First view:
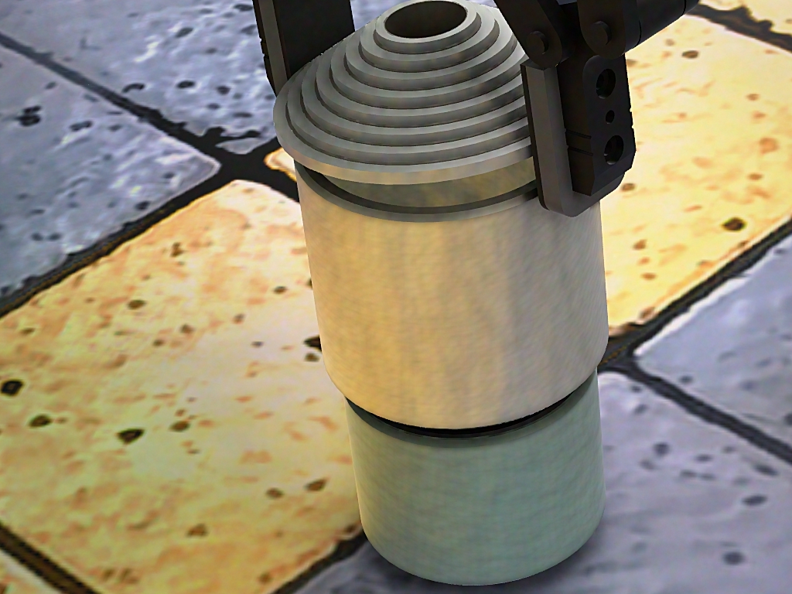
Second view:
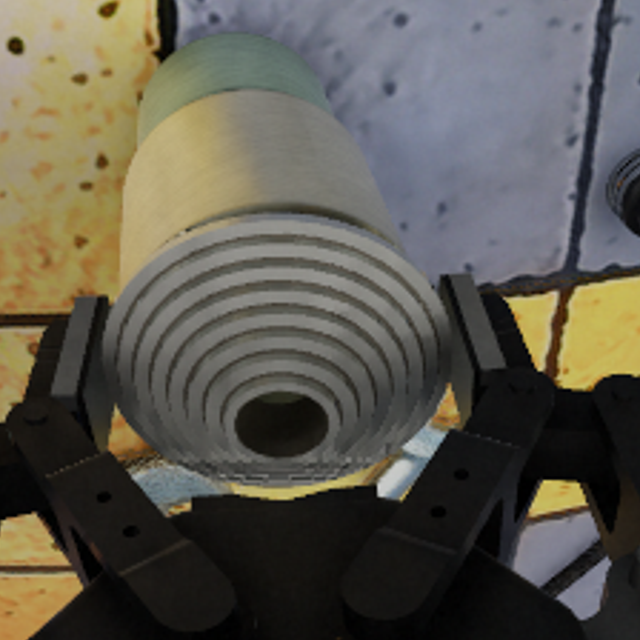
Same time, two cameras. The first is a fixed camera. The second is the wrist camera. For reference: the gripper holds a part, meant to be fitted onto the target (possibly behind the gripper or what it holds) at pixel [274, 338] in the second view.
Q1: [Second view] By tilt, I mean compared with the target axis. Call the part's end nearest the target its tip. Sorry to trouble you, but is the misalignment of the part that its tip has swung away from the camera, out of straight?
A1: Yes

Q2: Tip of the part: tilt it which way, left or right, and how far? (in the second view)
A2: 5° to the left
